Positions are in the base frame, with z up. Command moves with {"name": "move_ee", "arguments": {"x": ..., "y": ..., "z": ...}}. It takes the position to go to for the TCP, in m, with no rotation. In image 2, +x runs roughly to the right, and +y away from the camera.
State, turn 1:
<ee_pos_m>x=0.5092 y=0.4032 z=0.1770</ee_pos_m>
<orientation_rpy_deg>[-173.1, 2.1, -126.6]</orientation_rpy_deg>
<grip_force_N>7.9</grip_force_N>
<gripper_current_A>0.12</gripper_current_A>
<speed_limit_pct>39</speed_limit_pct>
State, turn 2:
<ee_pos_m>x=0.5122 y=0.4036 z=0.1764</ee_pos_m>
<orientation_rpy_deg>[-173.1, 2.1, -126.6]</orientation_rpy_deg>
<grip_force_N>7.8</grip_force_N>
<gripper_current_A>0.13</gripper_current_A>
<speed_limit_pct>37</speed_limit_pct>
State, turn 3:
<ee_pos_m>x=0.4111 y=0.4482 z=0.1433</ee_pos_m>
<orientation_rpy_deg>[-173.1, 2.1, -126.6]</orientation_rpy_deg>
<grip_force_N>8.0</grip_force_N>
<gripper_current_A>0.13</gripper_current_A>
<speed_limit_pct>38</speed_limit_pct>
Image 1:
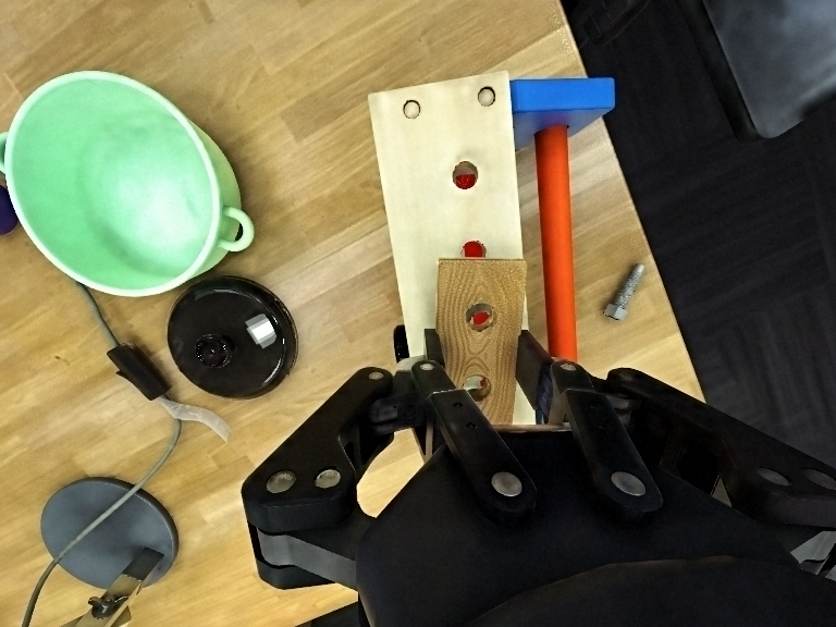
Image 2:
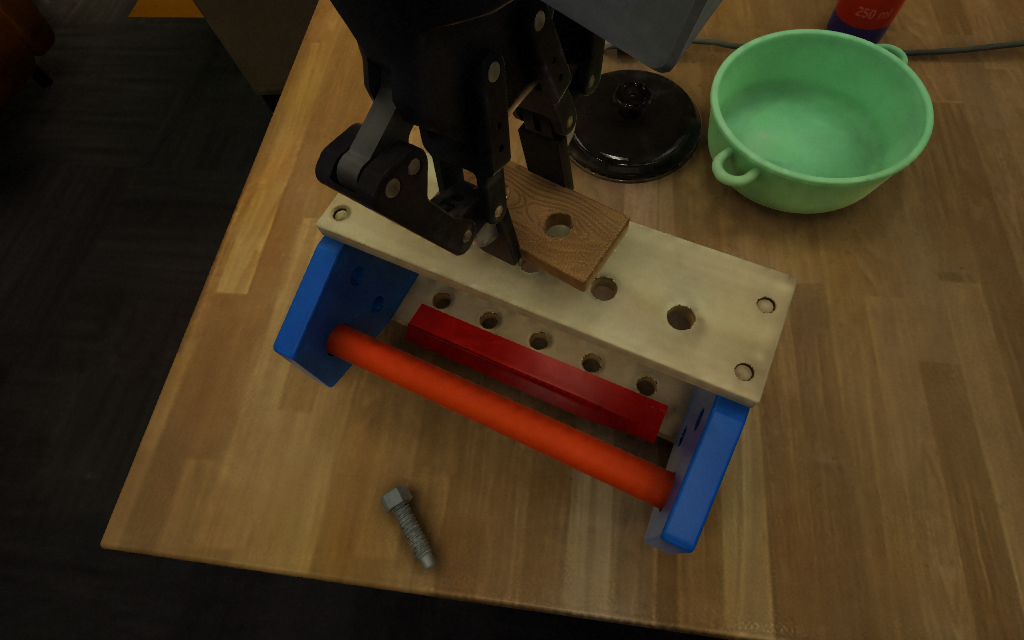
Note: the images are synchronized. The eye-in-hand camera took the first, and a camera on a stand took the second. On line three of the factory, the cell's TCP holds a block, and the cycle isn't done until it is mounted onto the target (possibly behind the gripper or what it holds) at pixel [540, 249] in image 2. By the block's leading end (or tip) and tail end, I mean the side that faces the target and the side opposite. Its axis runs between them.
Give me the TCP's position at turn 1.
x=0.5092 y=0.4032 z=0.1770
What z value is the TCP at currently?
0.1433 m
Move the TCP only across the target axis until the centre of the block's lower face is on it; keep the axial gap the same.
{"name": "move_ee", "arguments": {"x": 0.4160, "y": 0.4460, "z": 0.1433}}
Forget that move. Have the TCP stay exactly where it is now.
{"name": "move_ee", "arguments": {"x": 0.4111, "y": 0.4482, "z": 0.1433}}
